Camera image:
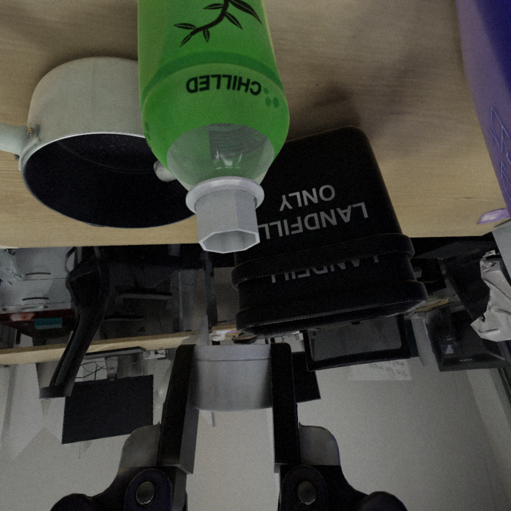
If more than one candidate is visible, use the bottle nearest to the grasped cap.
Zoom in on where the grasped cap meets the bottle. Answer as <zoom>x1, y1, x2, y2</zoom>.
<zoom>140, 190, 410, 460</zoom>
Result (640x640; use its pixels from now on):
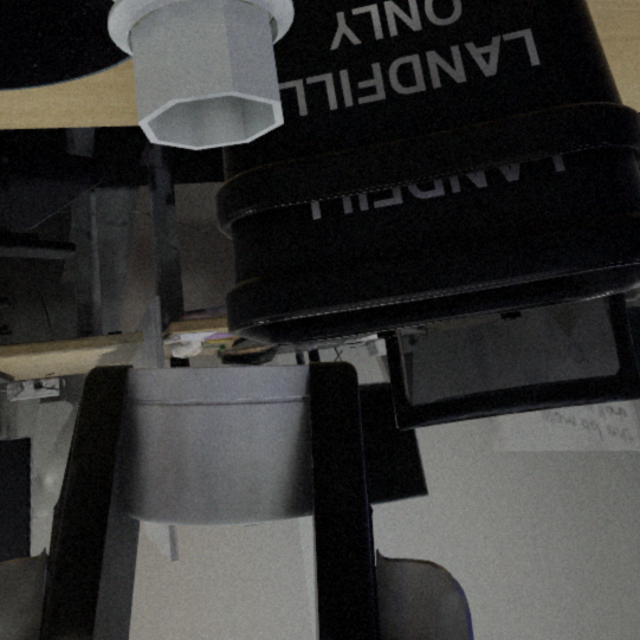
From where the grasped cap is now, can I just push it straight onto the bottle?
Not yet. Swing the grasped cap's rear end 6° to the right and 4° nearer to the camera, pivoting on its leading end. Move the grasped cap 2.5 mm to the right and 7.1 mm nearer to the camera. Then guide it straight on.
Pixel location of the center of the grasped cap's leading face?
[223, 365]
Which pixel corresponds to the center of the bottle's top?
[212, 123]
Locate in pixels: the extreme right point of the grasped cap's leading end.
[317, 363]
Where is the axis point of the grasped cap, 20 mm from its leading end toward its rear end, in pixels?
[223, 503]
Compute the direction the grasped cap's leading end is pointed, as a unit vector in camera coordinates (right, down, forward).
[-0.02, -0.96, 0.27]
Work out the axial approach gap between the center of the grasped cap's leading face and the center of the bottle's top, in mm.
38.3 mm
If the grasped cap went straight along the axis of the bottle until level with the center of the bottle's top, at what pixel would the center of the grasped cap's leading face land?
[199, 140]
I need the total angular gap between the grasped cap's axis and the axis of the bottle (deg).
7°
